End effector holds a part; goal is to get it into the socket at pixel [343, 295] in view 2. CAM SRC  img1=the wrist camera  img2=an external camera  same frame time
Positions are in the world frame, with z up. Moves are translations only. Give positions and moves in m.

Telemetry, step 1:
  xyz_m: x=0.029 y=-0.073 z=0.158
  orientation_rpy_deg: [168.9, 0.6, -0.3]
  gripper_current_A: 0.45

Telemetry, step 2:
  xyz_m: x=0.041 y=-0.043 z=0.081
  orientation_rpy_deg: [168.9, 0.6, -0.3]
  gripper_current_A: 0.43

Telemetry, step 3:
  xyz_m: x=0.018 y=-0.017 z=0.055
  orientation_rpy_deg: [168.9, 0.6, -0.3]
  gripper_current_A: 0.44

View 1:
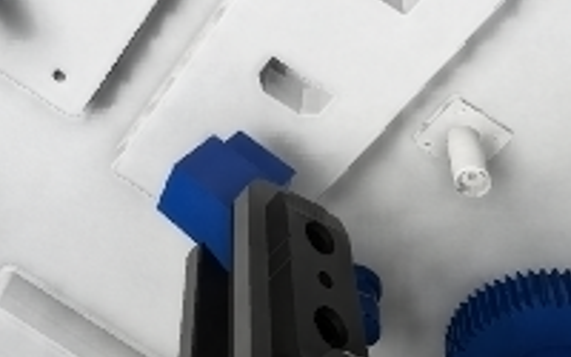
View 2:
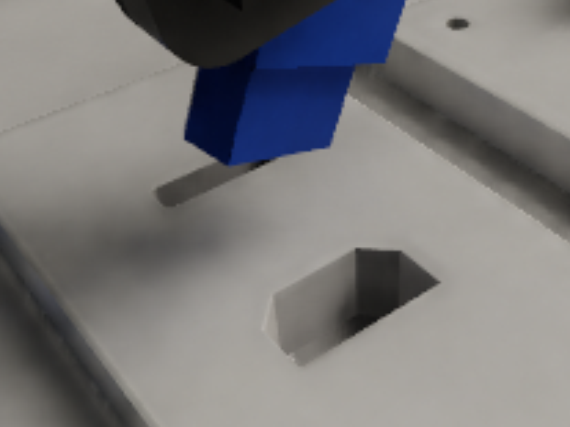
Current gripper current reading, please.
0.44 A
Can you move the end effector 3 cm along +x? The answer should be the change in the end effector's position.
x=0.030 y=0.000 z=0.000
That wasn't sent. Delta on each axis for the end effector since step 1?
x=-0.011 y=0.056 z=-0.103
